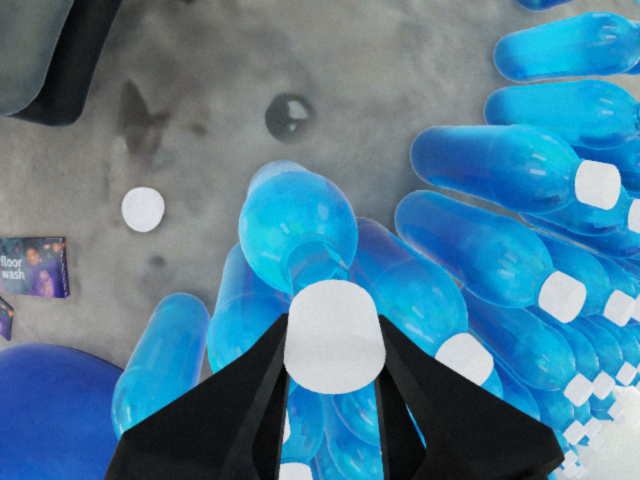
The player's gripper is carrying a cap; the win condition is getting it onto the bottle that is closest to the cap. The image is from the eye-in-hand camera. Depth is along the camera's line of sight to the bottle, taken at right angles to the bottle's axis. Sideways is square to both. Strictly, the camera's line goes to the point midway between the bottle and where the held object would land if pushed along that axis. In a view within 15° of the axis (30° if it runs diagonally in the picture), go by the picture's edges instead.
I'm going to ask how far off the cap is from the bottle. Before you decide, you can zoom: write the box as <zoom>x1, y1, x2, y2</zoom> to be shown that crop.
<zoom>250, 210, 430, 390</zoom>
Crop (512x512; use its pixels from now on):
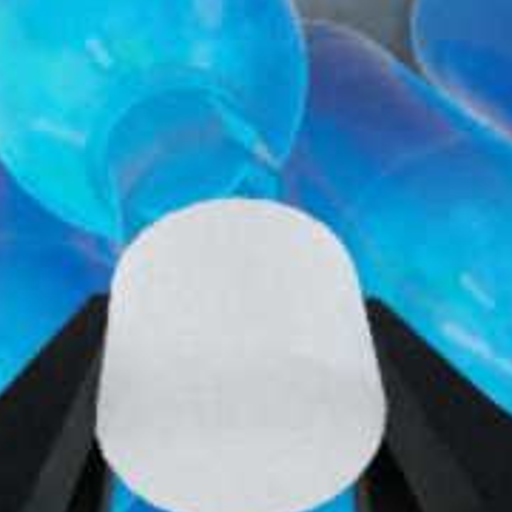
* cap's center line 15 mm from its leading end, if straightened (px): (264, 368)
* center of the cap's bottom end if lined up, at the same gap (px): (234, 284)
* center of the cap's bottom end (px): (235, 300)
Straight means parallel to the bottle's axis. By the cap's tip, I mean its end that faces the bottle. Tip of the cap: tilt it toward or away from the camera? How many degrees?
Away, 5°
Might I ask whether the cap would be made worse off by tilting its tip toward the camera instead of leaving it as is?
Yes
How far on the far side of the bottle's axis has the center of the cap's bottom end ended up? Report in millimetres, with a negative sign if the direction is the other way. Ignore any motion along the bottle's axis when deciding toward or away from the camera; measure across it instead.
2.2
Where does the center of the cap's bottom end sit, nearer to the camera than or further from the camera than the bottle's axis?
further
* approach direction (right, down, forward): [-0.18, -0.30, 0.94]
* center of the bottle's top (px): (206, 219)
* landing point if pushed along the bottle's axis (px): (206, 234)
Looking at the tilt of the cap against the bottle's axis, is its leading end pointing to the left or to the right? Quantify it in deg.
13° right
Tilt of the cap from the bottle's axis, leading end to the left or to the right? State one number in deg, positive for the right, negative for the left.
13
